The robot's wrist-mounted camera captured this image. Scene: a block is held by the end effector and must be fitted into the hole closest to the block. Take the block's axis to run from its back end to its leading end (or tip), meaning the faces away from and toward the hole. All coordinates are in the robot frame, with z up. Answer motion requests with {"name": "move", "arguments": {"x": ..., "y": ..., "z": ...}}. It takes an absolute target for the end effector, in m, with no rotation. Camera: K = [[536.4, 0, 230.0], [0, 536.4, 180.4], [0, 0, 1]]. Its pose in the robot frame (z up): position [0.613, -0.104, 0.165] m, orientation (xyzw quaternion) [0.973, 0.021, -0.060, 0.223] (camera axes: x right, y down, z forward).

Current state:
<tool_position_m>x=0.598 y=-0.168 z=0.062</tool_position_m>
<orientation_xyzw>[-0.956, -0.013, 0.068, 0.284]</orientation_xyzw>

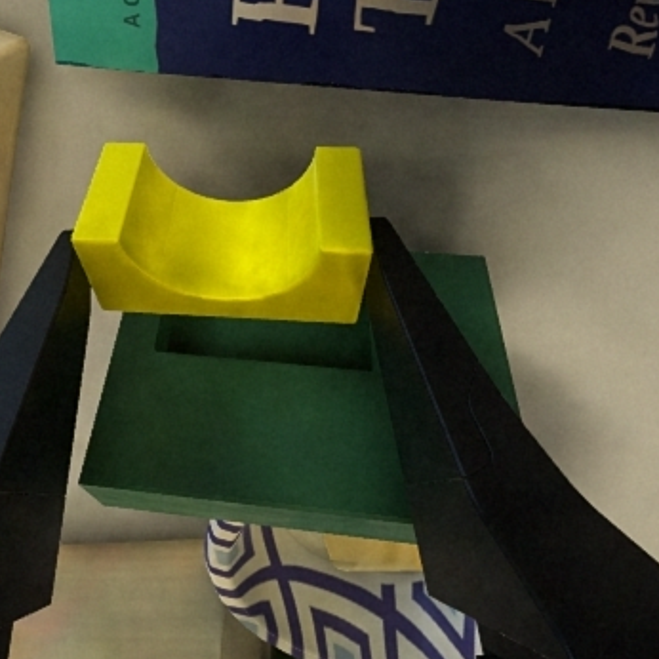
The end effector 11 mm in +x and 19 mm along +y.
{"name": "move", "arguments": {"x": 0.609, "y": -0.149, "z": 0.062}}
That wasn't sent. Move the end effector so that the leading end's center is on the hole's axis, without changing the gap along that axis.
{"name": "move", "arguments": {"x": 0.608, "y": -0.167, "z": 0.060}}
